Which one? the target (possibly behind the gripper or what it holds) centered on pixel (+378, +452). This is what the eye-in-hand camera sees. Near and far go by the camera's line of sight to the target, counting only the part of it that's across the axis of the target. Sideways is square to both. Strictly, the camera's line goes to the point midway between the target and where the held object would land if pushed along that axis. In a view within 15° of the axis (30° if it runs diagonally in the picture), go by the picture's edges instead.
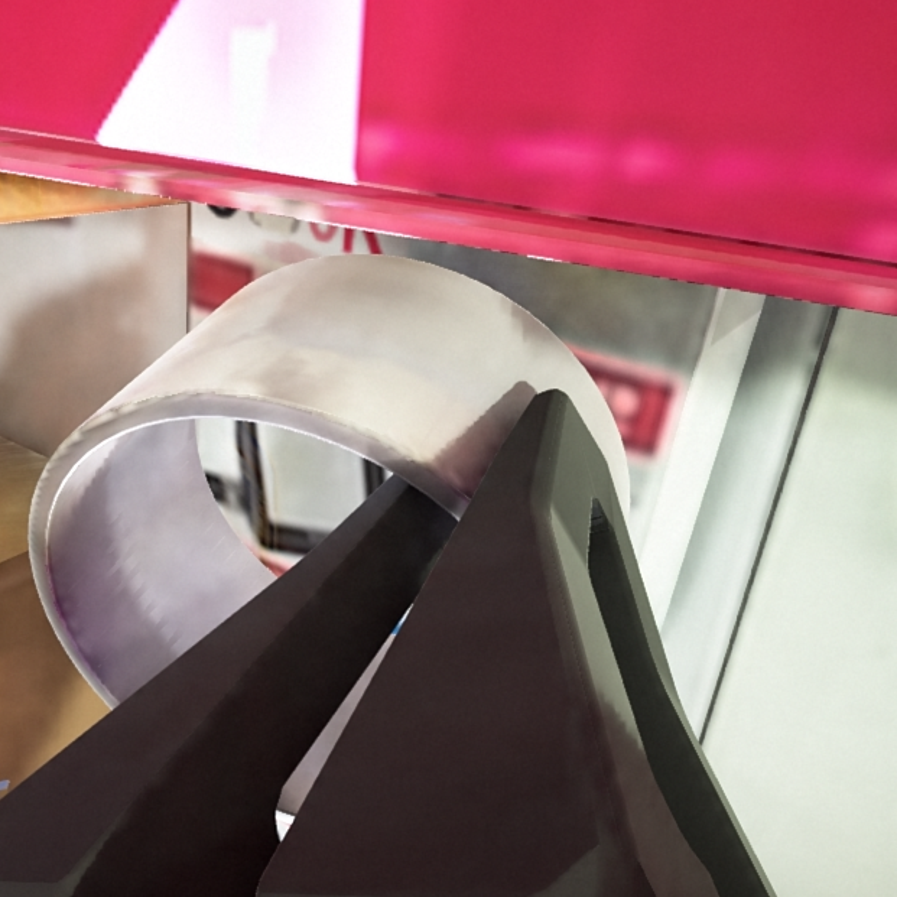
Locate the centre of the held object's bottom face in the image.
[387, 478]

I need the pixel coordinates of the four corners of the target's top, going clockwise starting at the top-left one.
[183, 121], [742, 218], [577, 788], [182, 578]

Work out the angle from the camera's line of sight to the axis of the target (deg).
38.8°

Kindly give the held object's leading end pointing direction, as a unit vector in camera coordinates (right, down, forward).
[0.36, -0.56, 0.74]

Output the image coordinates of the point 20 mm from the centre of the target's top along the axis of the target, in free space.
[316, 484]

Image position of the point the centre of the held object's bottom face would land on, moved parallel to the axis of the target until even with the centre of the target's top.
[436, 450]

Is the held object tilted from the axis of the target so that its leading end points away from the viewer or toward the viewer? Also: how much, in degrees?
away, 4.2°

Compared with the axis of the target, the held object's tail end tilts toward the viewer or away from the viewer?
toward

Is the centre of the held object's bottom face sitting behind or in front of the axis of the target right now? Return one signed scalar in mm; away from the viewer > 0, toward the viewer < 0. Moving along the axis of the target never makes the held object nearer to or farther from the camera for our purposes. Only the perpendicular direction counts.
-12.2

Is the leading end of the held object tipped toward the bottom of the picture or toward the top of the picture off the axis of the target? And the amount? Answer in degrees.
up, 18.2°

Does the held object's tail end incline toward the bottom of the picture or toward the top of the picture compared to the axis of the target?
down
